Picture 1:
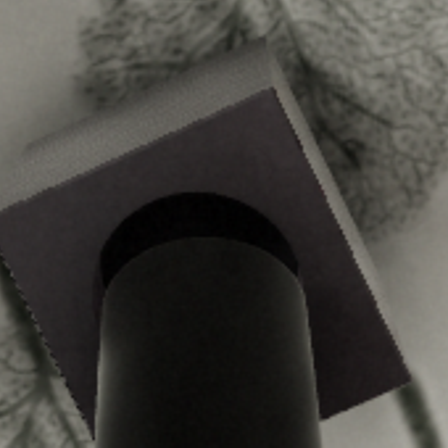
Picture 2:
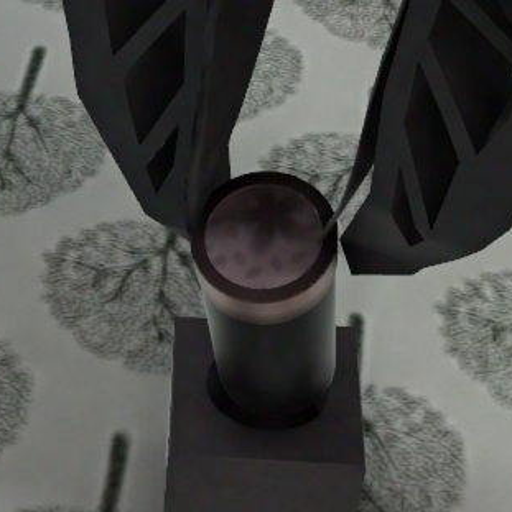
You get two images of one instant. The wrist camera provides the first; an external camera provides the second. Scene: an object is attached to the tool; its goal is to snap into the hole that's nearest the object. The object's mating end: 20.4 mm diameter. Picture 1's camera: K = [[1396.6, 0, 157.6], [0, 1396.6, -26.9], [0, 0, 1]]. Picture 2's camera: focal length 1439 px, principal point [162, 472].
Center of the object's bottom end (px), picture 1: [204, 314]
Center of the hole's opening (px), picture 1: [197, 294]
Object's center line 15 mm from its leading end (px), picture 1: [207, 433]
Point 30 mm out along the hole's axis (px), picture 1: [189, 420]
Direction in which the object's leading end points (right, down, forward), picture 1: [0.01, -0.51, 0.86]
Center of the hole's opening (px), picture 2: [268, 384]
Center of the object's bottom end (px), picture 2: [276, 361]
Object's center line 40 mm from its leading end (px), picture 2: [265, 254]
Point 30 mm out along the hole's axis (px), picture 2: [286, 253]
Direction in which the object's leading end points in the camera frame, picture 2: [0.11, 0.32, 0.94]
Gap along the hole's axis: 6.0 mm
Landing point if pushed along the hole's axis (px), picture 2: [272, 385]
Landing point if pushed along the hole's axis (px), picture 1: [205, 293]
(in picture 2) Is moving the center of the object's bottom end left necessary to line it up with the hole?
Yes
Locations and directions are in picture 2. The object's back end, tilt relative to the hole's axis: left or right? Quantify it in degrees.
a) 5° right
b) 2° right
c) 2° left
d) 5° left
d
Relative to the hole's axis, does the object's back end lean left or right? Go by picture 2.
Left
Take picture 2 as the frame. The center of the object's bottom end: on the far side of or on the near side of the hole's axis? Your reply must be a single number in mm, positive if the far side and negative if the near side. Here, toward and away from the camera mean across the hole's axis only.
-0.1
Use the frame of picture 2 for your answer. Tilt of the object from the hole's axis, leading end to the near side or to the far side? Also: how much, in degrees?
Far side, 23°
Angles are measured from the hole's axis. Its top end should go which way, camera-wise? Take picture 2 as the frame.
Away from the camera.
